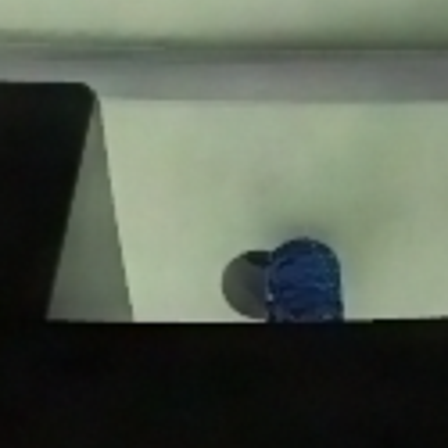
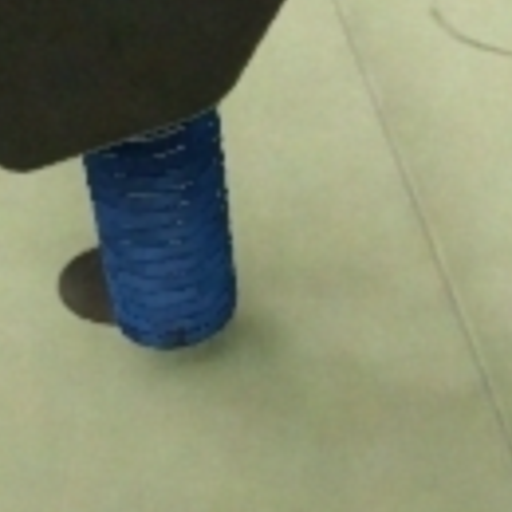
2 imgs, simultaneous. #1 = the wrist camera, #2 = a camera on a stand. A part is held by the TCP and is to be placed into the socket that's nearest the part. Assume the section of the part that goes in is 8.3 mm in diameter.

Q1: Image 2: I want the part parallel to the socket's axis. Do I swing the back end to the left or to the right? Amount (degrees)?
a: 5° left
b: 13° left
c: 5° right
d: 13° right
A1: c
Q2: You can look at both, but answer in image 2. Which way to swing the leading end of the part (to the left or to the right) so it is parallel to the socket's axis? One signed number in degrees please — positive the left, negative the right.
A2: +5
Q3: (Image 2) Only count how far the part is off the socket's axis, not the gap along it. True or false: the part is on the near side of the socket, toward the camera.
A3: True
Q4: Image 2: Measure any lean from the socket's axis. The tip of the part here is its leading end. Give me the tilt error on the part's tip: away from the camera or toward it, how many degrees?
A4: Away from the camera, 5°
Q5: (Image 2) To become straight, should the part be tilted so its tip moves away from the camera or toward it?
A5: It should be tilted so its tip moves toward the camera.
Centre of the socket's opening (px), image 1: (261, 286)
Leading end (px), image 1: (301, 266)
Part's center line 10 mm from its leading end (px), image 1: (304, 314)
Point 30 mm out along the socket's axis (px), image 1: (236, 419)
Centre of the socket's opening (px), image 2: (123, 280)
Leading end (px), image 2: (175, 305)
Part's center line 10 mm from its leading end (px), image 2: (157, 189)
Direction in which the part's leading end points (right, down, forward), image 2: [0.09, 0.71, 0.70]
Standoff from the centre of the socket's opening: 1.5 mm
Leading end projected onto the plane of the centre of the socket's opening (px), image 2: (176, 322)
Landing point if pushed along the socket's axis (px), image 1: (302, 261)
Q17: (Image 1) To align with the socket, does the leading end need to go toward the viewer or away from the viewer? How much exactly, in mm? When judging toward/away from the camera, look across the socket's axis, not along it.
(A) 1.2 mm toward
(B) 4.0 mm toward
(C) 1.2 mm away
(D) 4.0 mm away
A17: D
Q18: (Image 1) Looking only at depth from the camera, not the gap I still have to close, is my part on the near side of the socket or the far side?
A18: It's on the near side.
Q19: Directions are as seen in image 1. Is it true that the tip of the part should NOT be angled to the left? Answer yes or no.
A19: yes
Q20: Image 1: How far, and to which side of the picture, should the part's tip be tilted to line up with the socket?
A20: 5° to the right
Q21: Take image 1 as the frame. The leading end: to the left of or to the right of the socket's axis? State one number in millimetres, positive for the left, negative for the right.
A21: -4.1
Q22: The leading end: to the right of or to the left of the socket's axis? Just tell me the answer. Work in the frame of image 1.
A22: Right
